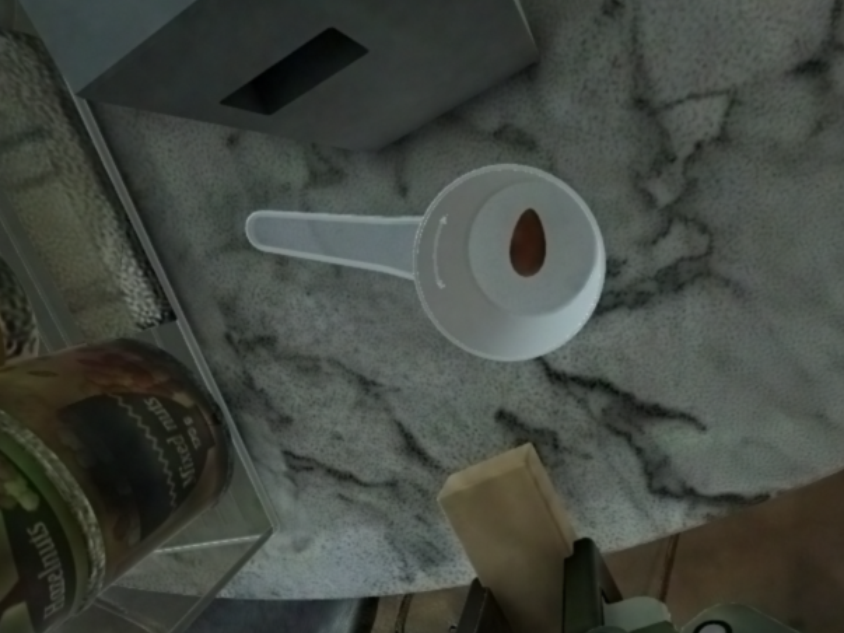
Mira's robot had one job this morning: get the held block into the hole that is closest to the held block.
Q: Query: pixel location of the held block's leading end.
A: x=484, y=468
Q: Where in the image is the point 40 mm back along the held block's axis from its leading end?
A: x=552, y=603
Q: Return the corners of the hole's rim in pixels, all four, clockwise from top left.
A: x=217, y=103, x=331, y=25, x=370, y=50, x=269, y=116
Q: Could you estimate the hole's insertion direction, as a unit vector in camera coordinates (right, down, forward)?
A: [-0.40, -0.88, -0.24]
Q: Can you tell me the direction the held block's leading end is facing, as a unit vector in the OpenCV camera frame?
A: [-0.43, -0.89, -0.14]
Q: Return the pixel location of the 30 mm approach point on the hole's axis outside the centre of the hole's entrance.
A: x=371, y=231
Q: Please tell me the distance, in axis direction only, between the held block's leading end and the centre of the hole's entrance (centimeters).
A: 8.99 cm
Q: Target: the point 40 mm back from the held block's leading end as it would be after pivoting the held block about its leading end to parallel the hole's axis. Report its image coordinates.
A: x=546, y=596
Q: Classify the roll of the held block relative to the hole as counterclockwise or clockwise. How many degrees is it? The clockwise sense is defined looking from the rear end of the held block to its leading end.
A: Clockwise, 6°
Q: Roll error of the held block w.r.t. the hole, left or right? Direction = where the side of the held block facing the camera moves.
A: Right
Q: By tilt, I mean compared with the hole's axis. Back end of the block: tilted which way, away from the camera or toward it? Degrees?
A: Toward the camera, 6°
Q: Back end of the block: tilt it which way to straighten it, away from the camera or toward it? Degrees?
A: Away from the camera, 6°
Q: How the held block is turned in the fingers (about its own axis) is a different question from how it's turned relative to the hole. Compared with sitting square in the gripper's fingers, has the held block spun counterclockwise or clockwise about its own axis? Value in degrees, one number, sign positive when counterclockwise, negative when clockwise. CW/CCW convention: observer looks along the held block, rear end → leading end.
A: 0
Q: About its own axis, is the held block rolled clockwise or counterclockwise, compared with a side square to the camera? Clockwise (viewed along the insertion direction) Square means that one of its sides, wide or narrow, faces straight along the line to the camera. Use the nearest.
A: Counterclockwise
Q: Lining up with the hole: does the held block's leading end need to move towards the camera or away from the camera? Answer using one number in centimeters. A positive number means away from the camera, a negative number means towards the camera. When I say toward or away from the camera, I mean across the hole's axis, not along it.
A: -1.02
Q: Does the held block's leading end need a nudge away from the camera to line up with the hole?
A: No
